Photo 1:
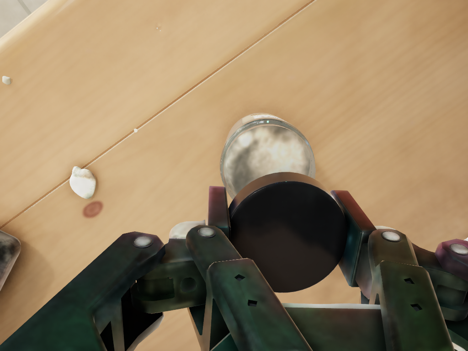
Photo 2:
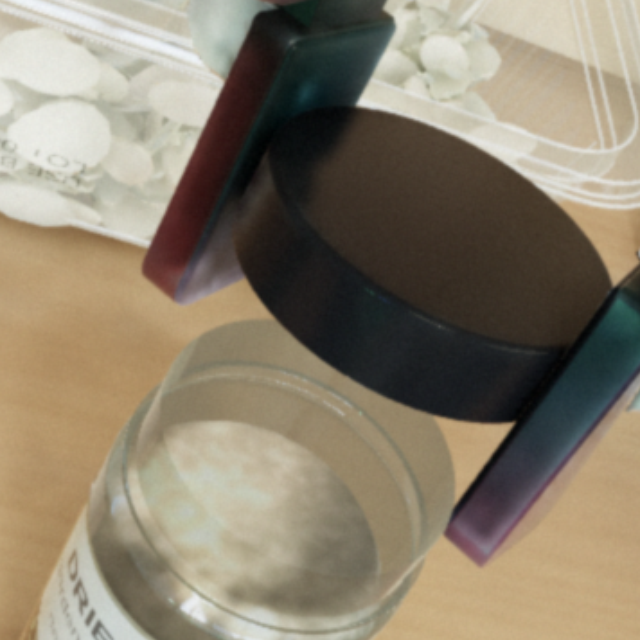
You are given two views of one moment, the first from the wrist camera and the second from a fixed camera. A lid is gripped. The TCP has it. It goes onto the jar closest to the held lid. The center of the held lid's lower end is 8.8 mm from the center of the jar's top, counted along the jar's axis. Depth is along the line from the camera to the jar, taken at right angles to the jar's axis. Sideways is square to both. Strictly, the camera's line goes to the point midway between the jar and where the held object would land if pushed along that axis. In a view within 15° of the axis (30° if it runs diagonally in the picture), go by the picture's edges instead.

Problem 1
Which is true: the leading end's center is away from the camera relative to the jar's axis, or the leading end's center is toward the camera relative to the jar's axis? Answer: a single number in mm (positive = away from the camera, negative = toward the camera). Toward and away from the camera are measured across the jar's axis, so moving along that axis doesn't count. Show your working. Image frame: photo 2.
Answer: Leading end at (403, 292), jar at (312, 439)
Gap along the axis ≈ 8.8 mm
Pushed straight on, it lands at (371, 341)
Its miss has a component of 114.5 px away from the camera
Scale that way ≈ 5.83 px/mm
Offset = 114.5 / 5.83 = 19.6 mm
Final answer: 19.6
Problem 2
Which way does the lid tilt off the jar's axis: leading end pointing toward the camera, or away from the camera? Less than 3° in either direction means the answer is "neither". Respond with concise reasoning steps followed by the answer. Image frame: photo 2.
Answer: If it were straight, the lid would be seen about 52° from end-on
It's seen about 61° from end-on
Its rear end leans 61 - 52 = 9° away from the camera, so its leading end points toward the camera
Final answer: Toward
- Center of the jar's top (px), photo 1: (269, 172)
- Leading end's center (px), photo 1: (282, 227)
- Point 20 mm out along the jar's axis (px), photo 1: (273, 182)
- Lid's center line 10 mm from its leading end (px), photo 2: (444, 223)
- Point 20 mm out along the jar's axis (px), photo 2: (390, 321)
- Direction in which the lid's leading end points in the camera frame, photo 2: [-0.37, 0.66, 0.65]
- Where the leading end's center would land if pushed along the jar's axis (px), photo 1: (280, 220)
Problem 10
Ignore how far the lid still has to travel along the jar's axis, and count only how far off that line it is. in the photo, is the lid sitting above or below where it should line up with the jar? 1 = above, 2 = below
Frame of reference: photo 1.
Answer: 2
